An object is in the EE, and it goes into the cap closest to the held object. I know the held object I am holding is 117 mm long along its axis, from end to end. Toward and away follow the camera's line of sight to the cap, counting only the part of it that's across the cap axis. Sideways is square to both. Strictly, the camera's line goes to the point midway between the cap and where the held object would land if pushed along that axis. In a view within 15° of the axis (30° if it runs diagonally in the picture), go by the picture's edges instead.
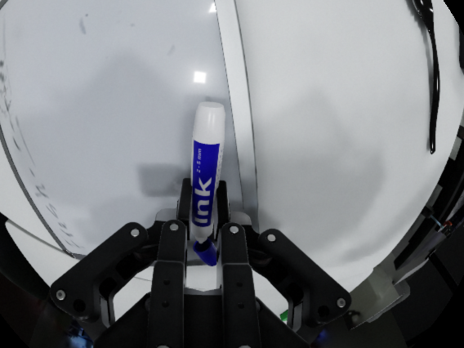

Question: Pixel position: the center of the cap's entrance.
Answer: [202, 245]
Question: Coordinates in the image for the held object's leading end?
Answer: [200, 241]
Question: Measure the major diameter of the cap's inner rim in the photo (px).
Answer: 17
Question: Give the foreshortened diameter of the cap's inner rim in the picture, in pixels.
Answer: 12
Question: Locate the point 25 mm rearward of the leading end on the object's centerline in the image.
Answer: [202, 224]
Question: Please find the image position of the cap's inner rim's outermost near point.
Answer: [205, 250]
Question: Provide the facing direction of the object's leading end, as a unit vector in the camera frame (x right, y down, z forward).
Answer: [-0.11, 0.87, 0.48]
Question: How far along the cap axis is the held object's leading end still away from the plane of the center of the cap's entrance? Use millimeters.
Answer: 4 mm
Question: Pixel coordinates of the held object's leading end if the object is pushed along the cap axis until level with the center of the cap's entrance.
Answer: [202, 244]
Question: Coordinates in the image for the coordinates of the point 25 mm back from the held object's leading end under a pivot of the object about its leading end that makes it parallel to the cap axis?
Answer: [188, 223]
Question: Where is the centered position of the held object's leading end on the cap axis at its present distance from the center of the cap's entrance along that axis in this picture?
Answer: [200, 242]
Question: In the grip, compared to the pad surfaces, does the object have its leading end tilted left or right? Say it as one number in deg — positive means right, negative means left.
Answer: 0
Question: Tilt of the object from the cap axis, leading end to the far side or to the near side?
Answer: Far side
